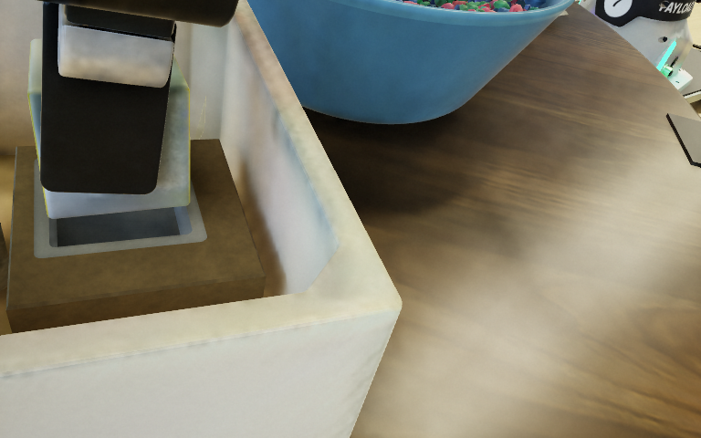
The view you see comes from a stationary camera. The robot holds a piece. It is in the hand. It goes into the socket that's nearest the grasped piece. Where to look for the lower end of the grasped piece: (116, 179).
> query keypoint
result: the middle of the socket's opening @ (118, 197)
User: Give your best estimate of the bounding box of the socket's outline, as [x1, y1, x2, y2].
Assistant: [47, 157, 193, 247]

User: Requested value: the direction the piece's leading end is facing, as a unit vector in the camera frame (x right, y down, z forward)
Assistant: [-0.13, 0.82, 0.56]

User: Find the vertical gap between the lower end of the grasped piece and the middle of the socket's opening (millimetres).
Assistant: 5 mm

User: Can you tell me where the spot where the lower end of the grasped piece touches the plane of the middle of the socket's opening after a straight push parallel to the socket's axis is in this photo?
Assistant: (118, 196)

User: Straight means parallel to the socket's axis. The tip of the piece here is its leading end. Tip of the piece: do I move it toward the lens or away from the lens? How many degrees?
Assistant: Away from the lens, 7°

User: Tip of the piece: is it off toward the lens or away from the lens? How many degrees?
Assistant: Toward the lens, 7°

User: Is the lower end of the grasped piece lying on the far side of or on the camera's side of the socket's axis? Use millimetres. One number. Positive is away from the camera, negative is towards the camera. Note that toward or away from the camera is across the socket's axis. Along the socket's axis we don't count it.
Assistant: 0
